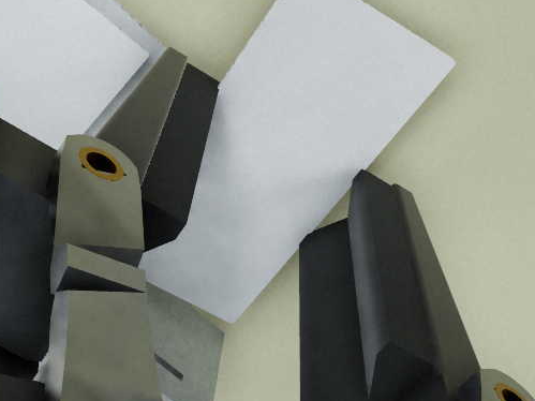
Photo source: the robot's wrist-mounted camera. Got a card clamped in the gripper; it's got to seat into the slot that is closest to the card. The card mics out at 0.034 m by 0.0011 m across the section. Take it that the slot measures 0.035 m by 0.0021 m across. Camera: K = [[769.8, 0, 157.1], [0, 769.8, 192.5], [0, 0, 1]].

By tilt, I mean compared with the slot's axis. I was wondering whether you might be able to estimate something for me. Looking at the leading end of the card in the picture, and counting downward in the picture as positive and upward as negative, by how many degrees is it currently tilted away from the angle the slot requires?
+11°
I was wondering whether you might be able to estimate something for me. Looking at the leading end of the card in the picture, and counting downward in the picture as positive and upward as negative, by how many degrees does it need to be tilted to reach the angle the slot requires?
-11°
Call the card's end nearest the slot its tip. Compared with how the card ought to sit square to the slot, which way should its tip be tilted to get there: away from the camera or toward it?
Toward it
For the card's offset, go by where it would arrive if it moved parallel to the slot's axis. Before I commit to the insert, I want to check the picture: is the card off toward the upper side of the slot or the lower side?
It's off toward the upper side in the picture.
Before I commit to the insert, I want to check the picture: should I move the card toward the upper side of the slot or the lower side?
Move it toward the lower side in the picture.
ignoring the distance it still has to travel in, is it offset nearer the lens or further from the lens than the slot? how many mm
further from the lens, 7.4 mm
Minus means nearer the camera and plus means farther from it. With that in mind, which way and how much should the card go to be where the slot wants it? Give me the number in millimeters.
-7.4 mm
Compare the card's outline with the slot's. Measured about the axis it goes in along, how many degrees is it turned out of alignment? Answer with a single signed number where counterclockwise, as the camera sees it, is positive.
+6 degrees
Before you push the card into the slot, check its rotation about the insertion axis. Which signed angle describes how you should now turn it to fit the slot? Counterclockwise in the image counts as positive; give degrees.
-6°
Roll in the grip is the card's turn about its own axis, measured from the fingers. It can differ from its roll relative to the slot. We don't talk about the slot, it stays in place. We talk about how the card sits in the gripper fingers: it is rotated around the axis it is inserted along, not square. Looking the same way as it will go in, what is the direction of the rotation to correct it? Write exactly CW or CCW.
CW
